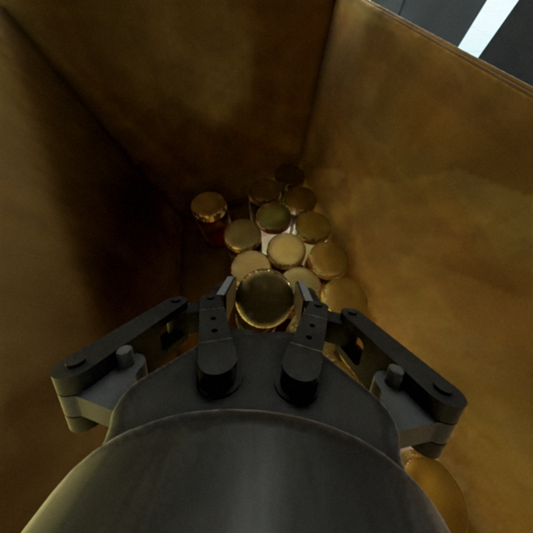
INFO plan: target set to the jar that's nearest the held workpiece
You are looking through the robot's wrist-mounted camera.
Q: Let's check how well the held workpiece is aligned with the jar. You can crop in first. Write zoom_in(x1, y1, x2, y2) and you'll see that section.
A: zoom_in(210, 260, 330, 380)
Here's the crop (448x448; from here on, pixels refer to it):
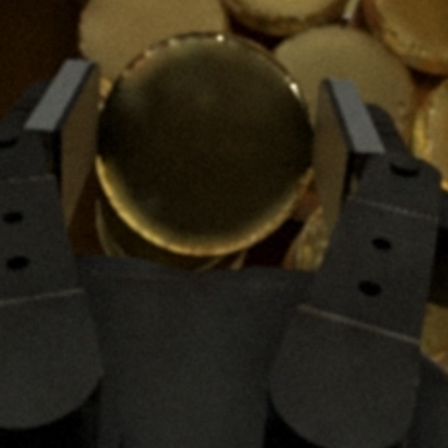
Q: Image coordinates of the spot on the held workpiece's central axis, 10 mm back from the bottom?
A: (204, 143)
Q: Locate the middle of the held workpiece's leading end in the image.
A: (205, 138)
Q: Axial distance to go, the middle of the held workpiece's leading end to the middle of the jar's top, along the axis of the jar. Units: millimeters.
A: Hard to tell when looking along the axis: probably 27 to 49 mm. A side view would settle it.
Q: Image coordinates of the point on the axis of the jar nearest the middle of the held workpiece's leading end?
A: (164, 150)
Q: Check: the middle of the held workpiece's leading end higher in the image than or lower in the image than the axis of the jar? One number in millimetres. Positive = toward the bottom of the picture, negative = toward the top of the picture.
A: -3.0
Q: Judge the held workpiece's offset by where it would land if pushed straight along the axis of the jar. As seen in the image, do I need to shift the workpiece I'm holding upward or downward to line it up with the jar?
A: downward
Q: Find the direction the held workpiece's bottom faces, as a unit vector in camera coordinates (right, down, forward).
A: [0.00, 0.04, 1.00]
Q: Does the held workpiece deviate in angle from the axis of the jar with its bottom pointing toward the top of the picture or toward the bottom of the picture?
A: up
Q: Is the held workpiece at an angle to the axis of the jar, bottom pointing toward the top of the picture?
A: yes
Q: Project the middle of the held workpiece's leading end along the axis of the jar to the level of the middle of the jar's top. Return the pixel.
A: (205, 181)
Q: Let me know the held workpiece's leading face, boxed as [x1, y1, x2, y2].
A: [98, 31, 311, 246]
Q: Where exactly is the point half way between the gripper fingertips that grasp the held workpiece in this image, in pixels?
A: (206, 117)
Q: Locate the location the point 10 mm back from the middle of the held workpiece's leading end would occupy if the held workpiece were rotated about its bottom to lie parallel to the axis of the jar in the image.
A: (205, 125)
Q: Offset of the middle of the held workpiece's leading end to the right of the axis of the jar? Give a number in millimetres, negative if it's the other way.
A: 9.6
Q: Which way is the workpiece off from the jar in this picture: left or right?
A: right
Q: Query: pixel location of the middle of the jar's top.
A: (172, 192)
